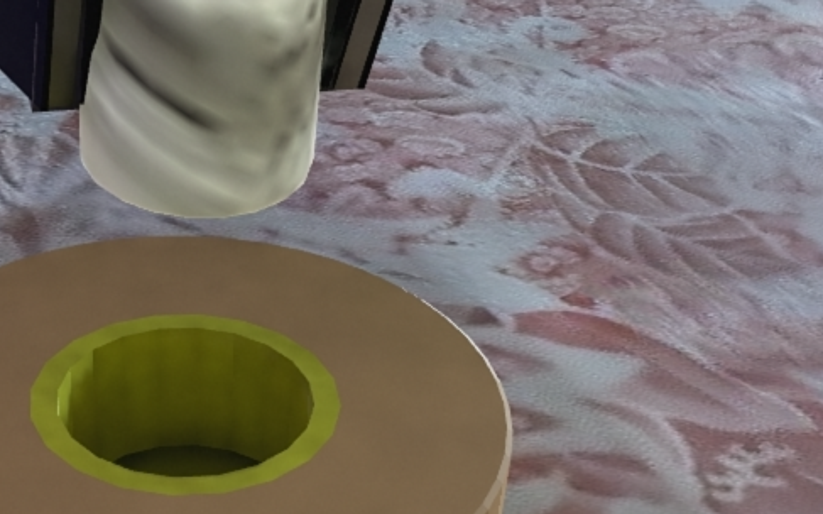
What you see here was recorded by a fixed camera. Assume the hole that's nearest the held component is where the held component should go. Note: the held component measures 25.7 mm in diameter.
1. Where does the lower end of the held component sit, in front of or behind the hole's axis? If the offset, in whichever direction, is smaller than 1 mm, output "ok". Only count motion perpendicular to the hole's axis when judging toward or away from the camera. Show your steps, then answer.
Lower end at x=196, y=164, hole at x=186, y=397
Gap along the axis ≈ 25.1 mm
Pushed straight in, it lands at x=194, y=350
Its miss has a component of 47.3 px away from the viewer
Scale that way ≈ 4.81 px/mm
Offset = 47.3 / 4.81 = 9.8 mm
So: behind
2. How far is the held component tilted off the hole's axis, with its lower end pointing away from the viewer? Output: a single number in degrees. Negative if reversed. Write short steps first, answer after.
If it were straight, the held component would be seen about 63° from end-on
It's seen about 61° from end-on
Its top leans 63 - 61 = 2° toward the viewer, so its lower end points away from the viewer
So: 2
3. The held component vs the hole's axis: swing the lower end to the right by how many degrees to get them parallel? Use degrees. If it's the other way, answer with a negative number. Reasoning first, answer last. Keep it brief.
Lower end at x=196, y=164
10 mm back along its center line: x=199, y=83
If it were straight, that would be at x=197, y=82
The difference has a component of 2.0 px to the right
At about 9.29 px/mm, that's 2.0 / 9.29 = 0.2 mm
Its top leans asin(0.2 / 10) = 1° that way, so its lower end points to the left
So: 1
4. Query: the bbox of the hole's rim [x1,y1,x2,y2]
[57, 328, 312, 476]
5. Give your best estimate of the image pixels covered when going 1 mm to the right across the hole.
8.7
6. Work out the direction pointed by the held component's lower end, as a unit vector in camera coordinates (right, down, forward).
[-0.10, 0.79, 0.61]
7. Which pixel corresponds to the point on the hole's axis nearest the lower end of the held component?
x=188, y=207
